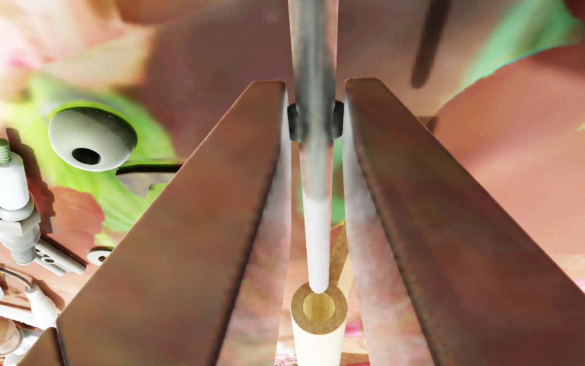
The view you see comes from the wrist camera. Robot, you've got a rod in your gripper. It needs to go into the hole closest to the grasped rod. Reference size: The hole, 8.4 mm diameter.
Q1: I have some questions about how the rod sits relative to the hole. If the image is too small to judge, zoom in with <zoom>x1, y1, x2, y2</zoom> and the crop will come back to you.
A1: <zoom>230, 216, 380, 366</zoom>
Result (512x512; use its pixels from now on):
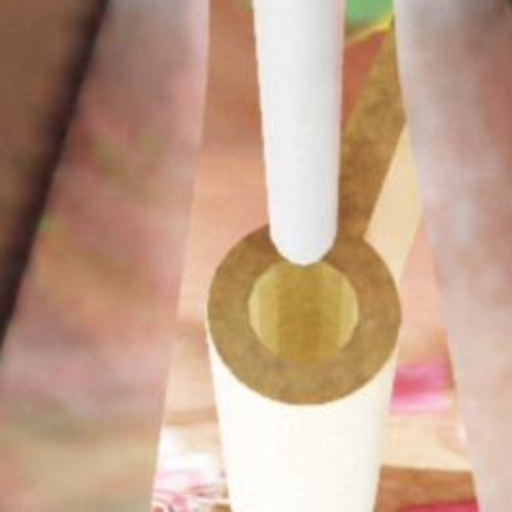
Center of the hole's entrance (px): [303, 308]
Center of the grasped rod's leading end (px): [303, 246]
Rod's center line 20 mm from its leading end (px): [301, 145]
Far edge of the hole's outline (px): [303, 256]
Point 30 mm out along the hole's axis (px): [304, 141]
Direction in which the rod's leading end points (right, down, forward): [0.05, 0.49, 0.87]
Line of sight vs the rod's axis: 17 degrees
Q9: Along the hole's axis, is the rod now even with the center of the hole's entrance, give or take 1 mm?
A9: No
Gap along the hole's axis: 13 mm
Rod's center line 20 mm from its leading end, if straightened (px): [304, 122]
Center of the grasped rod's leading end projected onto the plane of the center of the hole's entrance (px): [302, 308]
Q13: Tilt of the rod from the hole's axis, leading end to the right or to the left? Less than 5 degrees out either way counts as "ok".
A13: ok
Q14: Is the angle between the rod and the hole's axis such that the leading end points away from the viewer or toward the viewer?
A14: Away
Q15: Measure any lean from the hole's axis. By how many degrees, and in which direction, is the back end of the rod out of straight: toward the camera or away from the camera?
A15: 4°, toward the camera
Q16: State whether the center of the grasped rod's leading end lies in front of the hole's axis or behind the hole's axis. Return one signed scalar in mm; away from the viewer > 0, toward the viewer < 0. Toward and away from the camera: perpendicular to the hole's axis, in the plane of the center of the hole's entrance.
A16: 0
